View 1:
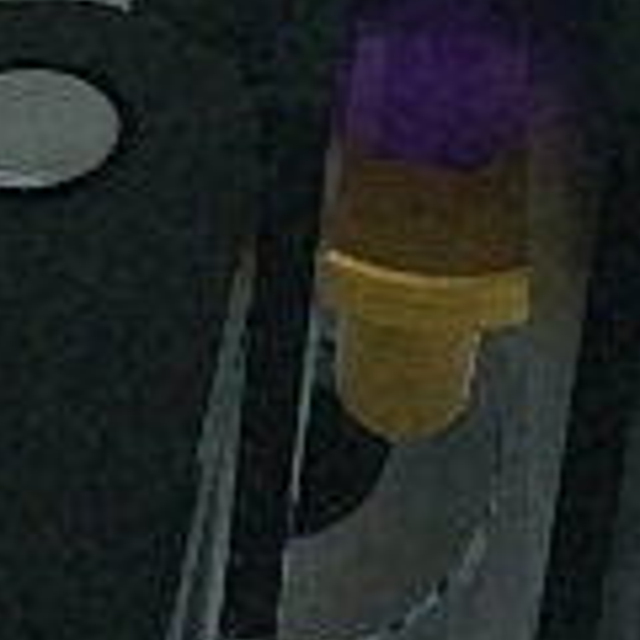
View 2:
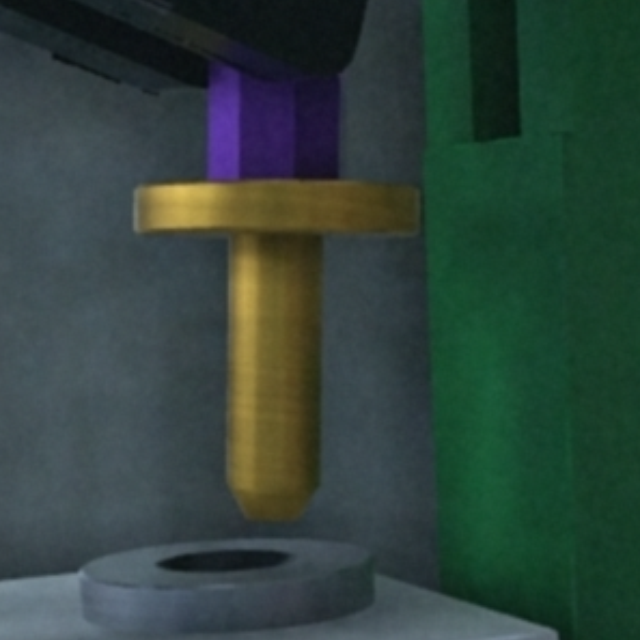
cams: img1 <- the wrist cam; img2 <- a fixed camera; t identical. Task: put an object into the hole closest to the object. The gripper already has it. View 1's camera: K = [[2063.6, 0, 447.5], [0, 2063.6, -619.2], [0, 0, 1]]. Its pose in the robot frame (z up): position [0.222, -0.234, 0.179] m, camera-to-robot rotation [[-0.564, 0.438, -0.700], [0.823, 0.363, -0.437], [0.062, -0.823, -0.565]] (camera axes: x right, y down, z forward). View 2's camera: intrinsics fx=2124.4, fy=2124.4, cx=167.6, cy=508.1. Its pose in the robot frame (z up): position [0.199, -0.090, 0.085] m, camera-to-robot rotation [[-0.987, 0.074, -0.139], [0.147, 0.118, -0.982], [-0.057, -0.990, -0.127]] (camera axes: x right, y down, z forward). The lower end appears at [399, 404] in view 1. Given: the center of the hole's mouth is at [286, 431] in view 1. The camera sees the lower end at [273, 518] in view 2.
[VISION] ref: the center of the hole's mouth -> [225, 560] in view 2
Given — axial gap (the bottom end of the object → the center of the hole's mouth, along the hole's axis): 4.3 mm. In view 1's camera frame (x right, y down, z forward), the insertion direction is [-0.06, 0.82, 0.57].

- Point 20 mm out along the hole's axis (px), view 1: [293, 236]
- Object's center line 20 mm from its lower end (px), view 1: [426, 180]
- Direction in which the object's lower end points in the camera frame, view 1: [-0.08, 0.86, 0.51]
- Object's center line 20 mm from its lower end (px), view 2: [275, 282]
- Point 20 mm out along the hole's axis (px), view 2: [213, 333]
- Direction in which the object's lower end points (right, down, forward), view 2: [-0.01, 1.00, 0.10]
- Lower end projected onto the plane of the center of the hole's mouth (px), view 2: [275, 567]
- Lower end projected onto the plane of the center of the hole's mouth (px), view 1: [395, 442]
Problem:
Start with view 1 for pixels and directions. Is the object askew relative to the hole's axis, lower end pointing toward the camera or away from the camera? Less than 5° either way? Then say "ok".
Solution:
ok
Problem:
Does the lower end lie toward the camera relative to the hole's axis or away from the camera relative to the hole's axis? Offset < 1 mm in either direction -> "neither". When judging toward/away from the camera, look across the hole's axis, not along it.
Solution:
neither
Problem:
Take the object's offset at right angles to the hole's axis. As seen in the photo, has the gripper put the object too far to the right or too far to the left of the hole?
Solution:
It has put it too far to the right.
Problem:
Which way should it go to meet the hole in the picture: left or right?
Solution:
Left
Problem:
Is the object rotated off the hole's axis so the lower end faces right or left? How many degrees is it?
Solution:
1° left
